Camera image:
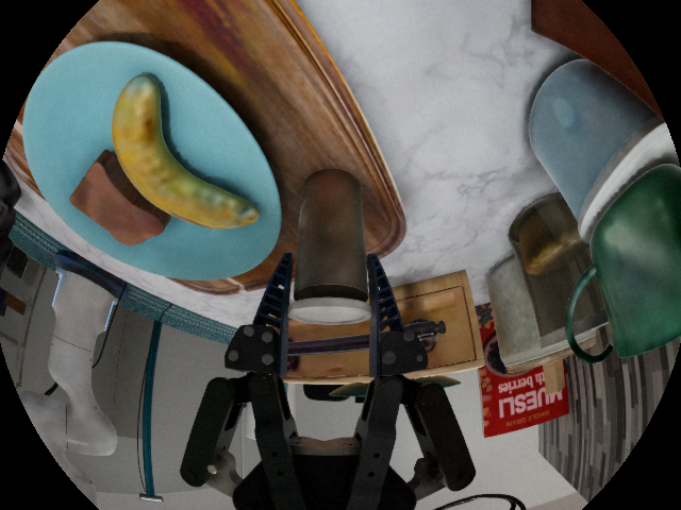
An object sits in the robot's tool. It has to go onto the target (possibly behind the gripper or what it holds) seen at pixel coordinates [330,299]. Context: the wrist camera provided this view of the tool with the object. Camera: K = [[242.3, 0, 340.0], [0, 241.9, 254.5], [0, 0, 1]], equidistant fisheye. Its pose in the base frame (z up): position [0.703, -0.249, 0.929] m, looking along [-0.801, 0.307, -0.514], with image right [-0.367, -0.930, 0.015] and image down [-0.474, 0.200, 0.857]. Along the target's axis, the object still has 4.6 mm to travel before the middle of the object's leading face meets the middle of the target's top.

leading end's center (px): (329, 308)
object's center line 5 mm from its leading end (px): (329, 317)
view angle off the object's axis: 76°
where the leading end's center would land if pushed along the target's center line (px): (329, 300)
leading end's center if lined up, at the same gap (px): (330, 308)
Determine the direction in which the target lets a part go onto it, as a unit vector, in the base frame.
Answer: [0.00, 0.00, -1.00]
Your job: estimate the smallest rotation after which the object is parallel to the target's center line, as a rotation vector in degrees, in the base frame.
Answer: [2, 4, 0]
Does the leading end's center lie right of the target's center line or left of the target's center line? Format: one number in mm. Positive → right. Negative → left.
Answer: -0.5
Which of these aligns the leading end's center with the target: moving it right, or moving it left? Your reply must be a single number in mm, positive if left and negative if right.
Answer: -0.5
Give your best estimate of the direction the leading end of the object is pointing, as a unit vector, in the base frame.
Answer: [0.07, -0.04, -1.00]
